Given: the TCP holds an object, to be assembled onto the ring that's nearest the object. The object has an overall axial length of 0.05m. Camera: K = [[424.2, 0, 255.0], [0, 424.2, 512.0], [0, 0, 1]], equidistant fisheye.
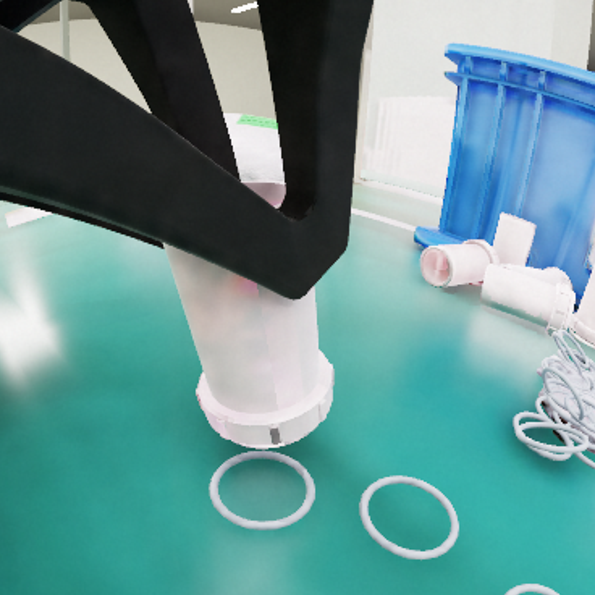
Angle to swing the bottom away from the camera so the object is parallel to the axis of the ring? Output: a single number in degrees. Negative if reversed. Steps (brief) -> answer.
If it were straight, the object would be seen about 54° from end-on
It's seen about 46° from end-on
Its top leans 54 - 46 = 8° nearer to the camera, so its bottom points further from the camera
Answer: -8

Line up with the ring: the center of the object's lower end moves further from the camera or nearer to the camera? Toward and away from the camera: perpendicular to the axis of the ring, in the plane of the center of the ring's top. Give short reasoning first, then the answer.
Bottom at [269, 407], ring at [262, 485]
Gap along the axis ≈ 10.5 mm
Pushed straight on, it lands at [267, 440]
Its miss has a component of 44.7 px further from the camera
Scale that way ≈ 2.85 px/mm
Offset = 44.7 / 2.85 = 15.7 mm
Answer: nearer

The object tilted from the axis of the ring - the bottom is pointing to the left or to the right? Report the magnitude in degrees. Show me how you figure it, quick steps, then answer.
Bottom at [269, 407]
30 mm back along its center line: [249, 298]
If it were straight, that would be at [275, 287]
The difference has a component of 25.3 px to the left
At about 5.21 px/mm, that's 25.3 / 5.21 = 4.9 mm
Its top leans asin(4.9 / 30) = 9° that way, so its bottom points to the right
Answer: right, 9°

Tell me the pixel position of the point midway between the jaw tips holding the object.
[266, 253]

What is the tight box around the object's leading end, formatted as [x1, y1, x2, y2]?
[215, 371, 325, 450]

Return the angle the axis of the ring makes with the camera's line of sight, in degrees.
44°

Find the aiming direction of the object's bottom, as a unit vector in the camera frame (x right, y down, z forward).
[0.15, 0.51, 0.85]
